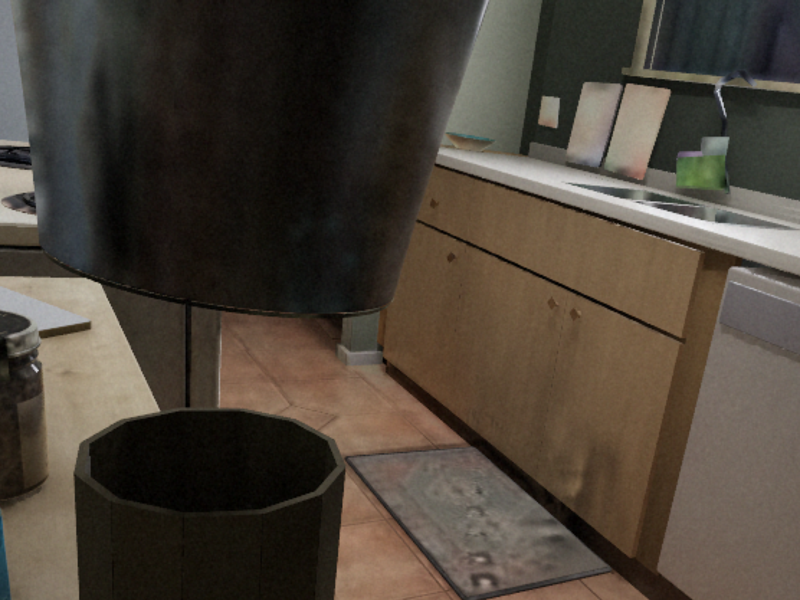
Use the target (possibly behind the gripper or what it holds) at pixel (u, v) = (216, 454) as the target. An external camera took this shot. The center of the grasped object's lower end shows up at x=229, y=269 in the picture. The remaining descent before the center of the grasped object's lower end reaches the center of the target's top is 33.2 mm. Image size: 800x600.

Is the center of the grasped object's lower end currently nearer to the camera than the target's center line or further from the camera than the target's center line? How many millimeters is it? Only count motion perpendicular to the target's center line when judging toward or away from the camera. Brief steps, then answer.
Lower end at x=229, y=269, target at x=216, y=454
Gap along the axis ≈ 33.2 mm
Pushed straight on, it lands at x=223, y=471
Its miss has a component of 16.3 px nearer to the camera
Scale that way ≈ 2.67 px/mm
Offset = 16.3 / 2.67 = 6.1 mm
=> nearer, 6.1 mm
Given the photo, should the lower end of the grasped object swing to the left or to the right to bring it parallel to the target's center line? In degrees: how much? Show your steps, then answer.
Lower end at x=229, y=269
30 mm back along its center line: x=253, y=52
If it were straight, that would be at x=235, y=49
The difference has a component of 18.1 px to the right
At about 7.89 px/mm, that's 18.1 / 7.89 = 2.3 mm
Its top leans asin(2.3 / 30) = 4° that way, so its lower end points to the left
=> right, 4 degrees
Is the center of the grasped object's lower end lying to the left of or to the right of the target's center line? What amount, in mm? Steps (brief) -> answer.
Lower end at x=229, y=269, target at x=216, y=454
Gap along the axis ≈ 33.2 mm
Pushed straight on, it lands at x=223, y=471
Its miss has a component of 7.2 px to the right
Scale that way ≈ 6.42 px/mm
Offset = 7.2 / 6.42 = 1.1 mm
=> right, 1.1 mm
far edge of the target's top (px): x=218, y=406
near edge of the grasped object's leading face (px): x=228, y=314
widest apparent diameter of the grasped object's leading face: 358 px
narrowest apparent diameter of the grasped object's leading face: 74 px
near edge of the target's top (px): x=214, y=518
